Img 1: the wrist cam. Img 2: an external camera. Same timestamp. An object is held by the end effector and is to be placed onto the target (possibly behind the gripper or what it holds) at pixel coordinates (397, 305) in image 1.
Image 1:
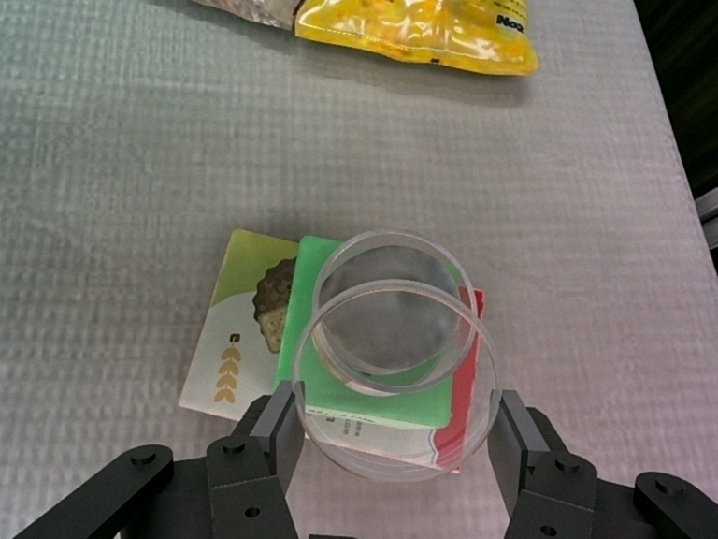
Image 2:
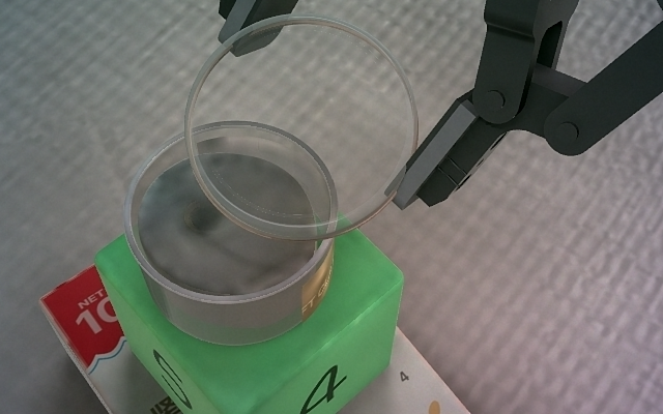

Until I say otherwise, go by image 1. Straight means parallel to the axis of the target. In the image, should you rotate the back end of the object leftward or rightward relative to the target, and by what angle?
Rightward, 9.6°

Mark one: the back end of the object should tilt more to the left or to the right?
right

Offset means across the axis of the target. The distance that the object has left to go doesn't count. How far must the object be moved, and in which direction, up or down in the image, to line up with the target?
25.1 mm up

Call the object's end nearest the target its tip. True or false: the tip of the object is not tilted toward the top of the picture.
True

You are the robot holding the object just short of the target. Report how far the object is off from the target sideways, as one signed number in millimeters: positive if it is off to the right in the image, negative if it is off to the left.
-4.3 mm

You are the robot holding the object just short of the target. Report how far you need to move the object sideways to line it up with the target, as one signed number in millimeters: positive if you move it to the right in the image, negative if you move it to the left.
+4.3 mm

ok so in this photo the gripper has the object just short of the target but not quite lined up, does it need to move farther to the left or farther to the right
farther to the right
